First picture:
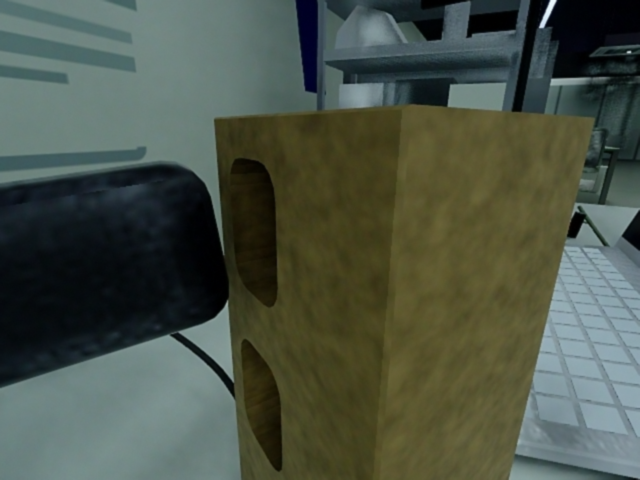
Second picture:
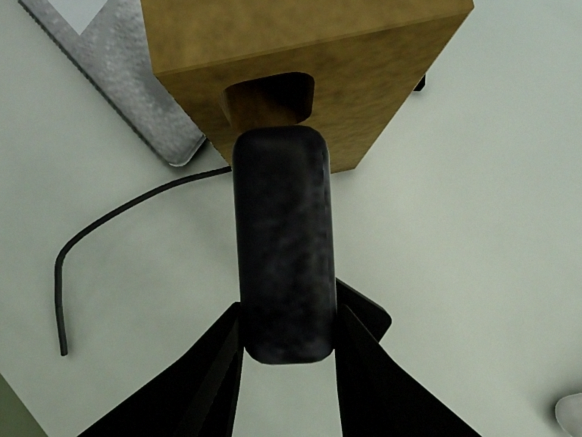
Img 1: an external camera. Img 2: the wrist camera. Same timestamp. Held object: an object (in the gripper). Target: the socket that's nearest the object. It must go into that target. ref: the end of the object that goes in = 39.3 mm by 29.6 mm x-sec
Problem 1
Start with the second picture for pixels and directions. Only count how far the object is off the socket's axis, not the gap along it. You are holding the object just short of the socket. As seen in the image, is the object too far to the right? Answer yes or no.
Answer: Yes
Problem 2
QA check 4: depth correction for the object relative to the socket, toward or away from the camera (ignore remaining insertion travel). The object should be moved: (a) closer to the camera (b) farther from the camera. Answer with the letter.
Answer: b
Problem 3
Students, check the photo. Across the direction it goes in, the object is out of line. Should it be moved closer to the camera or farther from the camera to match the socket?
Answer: Farther
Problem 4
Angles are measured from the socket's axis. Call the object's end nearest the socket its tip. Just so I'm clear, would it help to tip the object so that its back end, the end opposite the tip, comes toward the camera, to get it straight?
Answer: Yes
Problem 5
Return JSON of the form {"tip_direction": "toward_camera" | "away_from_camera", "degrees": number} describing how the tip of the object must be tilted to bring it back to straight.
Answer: {"tip_direction": "away_from_camera", "degrees": 7}
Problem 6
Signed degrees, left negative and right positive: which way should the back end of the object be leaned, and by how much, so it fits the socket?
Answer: +9°
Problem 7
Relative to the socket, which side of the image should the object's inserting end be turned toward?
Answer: Left
